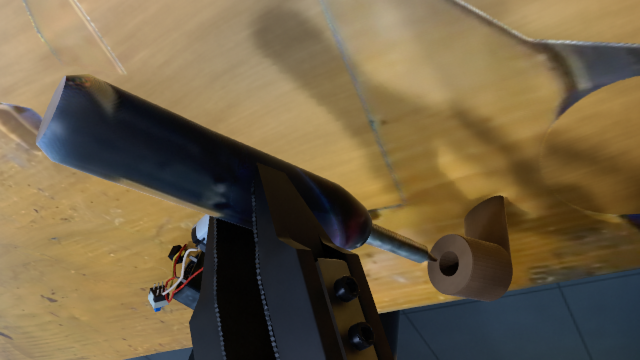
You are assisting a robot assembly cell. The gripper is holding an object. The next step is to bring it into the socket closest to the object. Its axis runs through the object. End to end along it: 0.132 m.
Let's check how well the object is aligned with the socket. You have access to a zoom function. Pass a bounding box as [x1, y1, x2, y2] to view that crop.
[350, 200, 460, 310]
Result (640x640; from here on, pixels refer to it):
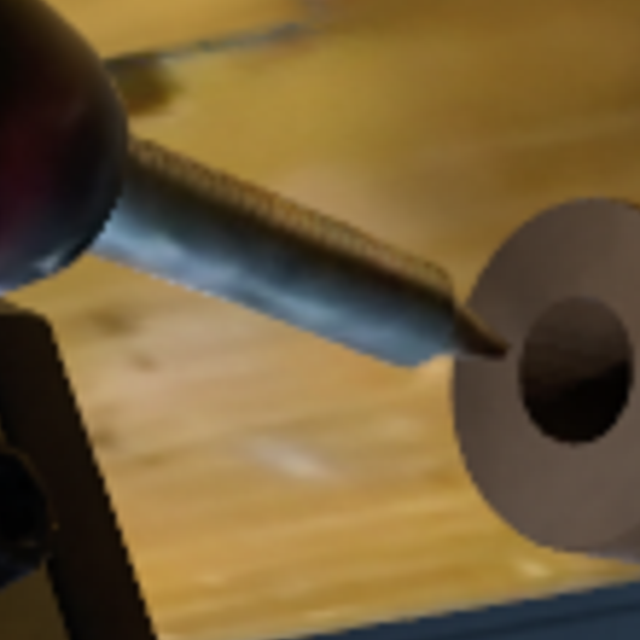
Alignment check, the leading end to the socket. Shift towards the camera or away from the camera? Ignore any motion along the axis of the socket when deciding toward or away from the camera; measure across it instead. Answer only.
Towards
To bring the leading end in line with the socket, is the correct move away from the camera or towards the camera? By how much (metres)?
Towards, 0.004 m
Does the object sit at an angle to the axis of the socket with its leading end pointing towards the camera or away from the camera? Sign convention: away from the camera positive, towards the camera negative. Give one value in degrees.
5
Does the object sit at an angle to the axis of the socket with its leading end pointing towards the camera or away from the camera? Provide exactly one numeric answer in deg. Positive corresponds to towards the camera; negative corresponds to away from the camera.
-5
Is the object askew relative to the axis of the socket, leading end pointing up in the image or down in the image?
Down
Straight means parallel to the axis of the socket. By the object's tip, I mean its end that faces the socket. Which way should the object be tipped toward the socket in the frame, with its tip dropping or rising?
rising
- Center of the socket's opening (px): (575, 370)
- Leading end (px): (504, 350)
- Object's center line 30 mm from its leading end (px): (167, 217)
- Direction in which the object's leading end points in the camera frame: [0.76, 0.34, 0.55]
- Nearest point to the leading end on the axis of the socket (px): (549, 365)
